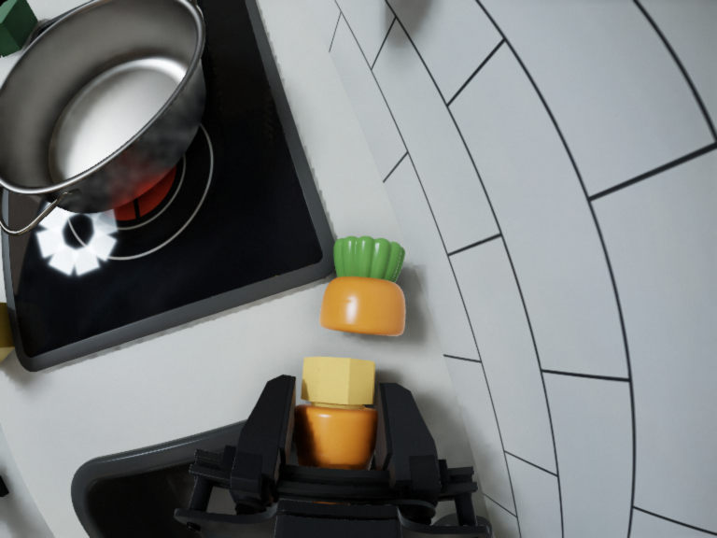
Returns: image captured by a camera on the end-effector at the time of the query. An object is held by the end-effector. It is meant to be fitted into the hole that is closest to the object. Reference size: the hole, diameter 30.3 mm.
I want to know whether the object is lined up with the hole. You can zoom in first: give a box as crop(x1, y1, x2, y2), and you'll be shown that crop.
crop(250, 300, 450, 500)
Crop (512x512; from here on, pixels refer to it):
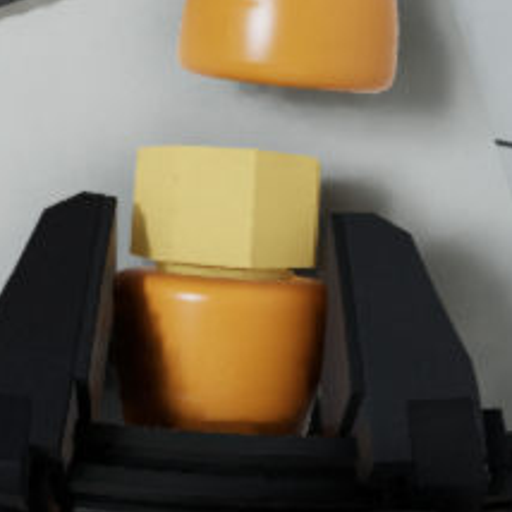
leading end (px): [231, 156]
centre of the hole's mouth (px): [283, 82]
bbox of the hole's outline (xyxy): [193, 73, 376, 92]
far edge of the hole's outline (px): [282, 80]
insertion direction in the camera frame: [0.10, -0.98, 0.16]
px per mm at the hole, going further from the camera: 0.2
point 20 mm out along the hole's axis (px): [272, 199]
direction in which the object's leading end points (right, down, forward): [0.05, -0.93, 0.36]
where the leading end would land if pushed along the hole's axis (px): [239, 78]

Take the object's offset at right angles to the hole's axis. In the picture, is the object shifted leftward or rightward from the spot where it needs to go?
It's shifted leftward.

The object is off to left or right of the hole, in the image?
Left

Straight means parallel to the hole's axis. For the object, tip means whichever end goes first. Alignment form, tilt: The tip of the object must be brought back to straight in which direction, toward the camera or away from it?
The tip must be brought back 12° toward the camera.

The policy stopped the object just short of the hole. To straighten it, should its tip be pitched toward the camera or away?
Its tip should be pitched toward the camera.

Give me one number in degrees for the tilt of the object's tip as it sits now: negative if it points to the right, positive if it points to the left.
+2°

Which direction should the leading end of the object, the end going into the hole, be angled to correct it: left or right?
right
